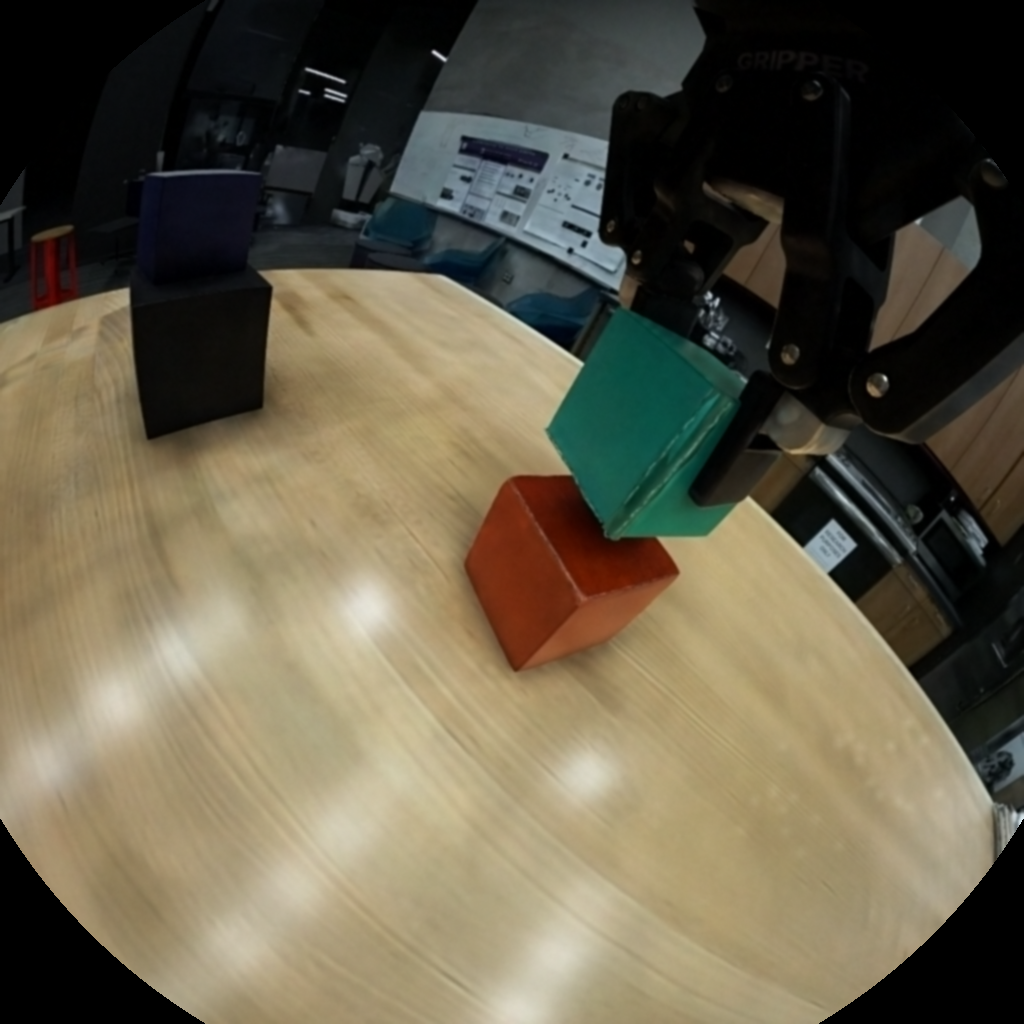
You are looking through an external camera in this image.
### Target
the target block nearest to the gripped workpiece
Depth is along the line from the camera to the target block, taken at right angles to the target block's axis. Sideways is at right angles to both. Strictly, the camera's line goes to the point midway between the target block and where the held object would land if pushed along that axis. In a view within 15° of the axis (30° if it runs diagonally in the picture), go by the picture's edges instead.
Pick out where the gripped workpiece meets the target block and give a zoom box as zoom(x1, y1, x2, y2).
zoom(430, 290, 860, 720)
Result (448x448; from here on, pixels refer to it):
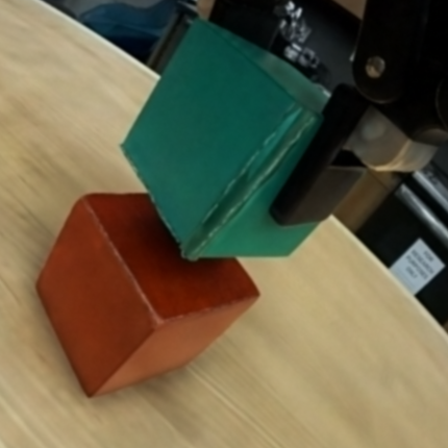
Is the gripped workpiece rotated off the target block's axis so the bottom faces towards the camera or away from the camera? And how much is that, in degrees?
1° towards
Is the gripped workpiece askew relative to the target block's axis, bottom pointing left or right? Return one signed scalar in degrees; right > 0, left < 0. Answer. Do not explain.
-1
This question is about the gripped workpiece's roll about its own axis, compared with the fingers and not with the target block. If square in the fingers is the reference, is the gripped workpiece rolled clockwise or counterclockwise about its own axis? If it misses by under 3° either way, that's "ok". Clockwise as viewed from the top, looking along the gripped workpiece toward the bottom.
ok
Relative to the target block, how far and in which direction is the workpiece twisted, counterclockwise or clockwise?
It's twisted 6° clockwise.
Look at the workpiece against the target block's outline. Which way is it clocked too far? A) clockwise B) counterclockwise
A
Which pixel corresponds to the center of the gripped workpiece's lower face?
(205, 203)
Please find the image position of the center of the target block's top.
(176, 244)
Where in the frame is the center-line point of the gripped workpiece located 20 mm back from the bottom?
(243, 152)
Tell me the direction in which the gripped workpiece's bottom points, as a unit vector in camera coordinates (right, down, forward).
[-0.39, 0.68, 0.62]
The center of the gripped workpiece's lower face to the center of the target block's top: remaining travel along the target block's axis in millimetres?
18.0 mm
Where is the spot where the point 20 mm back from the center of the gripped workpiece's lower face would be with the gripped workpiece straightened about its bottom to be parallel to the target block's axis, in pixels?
(242, 151)
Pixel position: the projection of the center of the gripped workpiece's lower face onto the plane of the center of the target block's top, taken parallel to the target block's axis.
(176, 243)
